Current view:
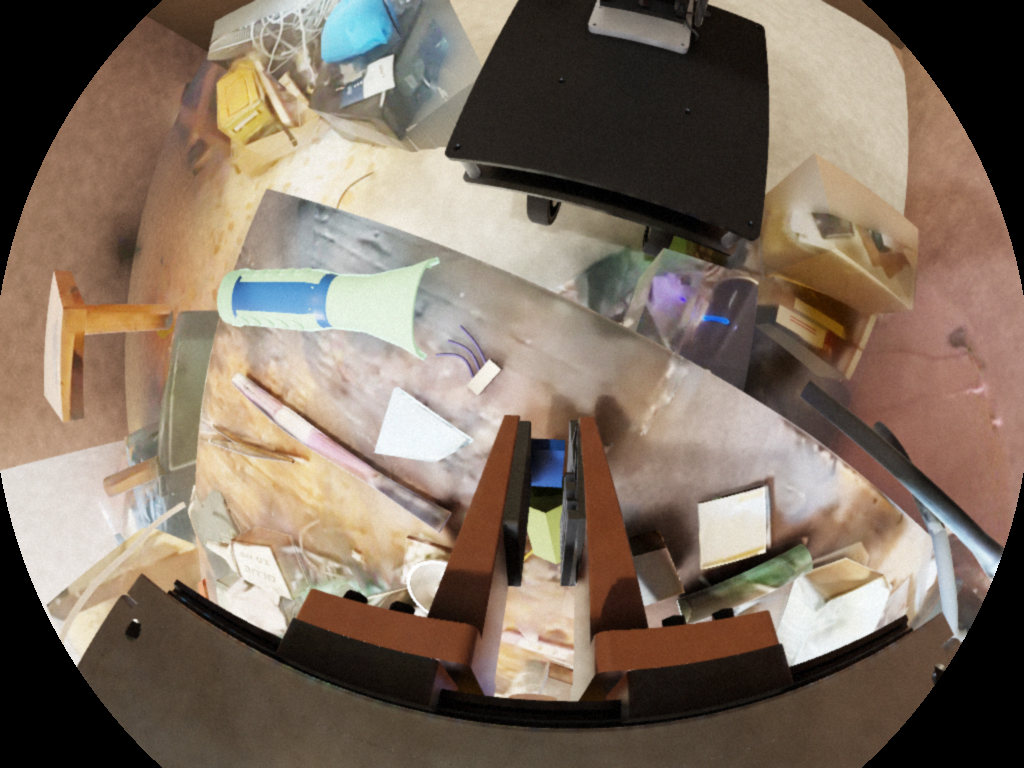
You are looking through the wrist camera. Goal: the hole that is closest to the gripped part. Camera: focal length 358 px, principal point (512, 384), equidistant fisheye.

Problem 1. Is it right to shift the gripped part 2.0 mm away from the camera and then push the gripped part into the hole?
No. Swing the gripped part's rear end 7° left and 13° away from the camera, pivoting on its leading end. Roll it 2° counterclockwise, as seen from its rear end. Then make that move, and slide it straight in.

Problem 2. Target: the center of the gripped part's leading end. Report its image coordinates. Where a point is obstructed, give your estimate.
(545, 481)

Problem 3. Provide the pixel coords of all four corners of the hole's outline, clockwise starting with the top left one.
(531, 487), (563, 484), (562, 494), (530, 497)

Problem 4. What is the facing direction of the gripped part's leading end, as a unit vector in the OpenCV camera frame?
[0.06, 0.77, 0.64]

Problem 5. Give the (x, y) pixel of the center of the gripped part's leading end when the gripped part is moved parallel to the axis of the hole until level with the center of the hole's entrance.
(548, 495)
